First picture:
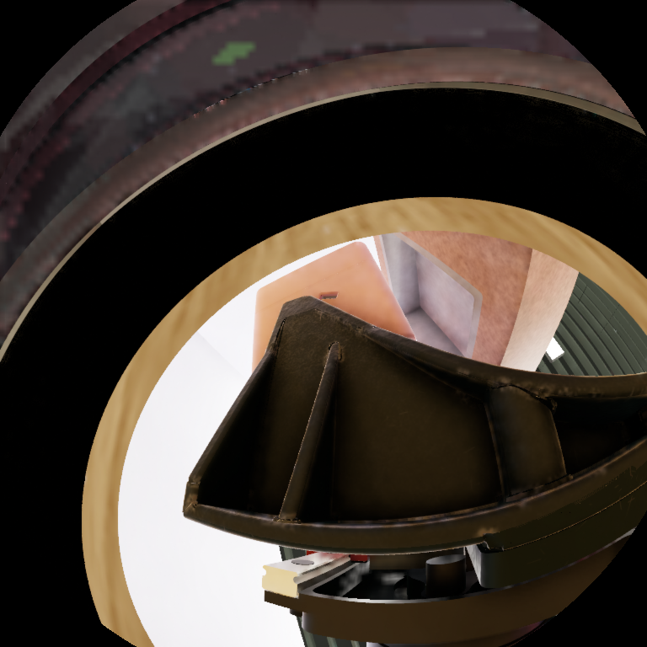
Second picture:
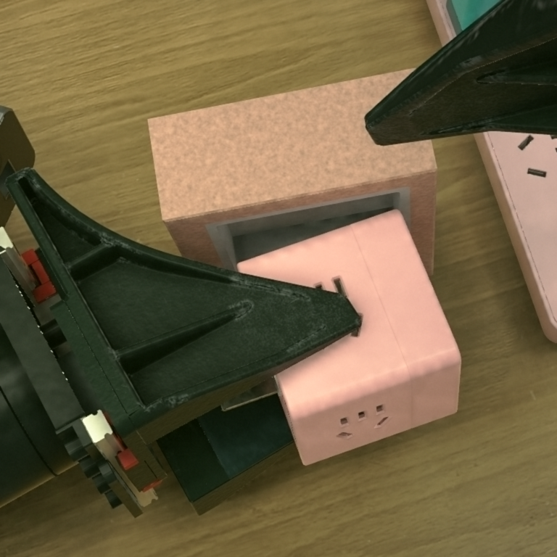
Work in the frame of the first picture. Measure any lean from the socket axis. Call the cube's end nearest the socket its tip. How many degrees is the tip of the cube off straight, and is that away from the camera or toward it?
12°, toward the camera

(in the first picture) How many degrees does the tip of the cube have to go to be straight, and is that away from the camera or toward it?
12°, away from the camera

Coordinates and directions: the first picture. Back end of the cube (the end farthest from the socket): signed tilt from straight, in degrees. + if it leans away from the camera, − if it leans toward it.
12°

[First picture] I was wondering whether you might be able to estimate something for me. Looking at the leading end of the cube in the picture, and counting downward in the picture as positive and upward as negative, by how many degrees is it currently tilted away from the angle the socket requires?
+3°

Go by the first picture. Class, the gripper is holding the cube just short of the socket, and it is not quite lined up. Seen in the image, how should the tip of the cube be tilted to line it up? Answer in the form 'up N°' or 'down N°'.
up 3°

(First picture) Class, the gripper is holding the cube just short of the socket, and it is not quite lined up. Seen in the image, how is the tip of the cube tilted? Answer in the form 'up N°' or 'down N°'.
down 3°
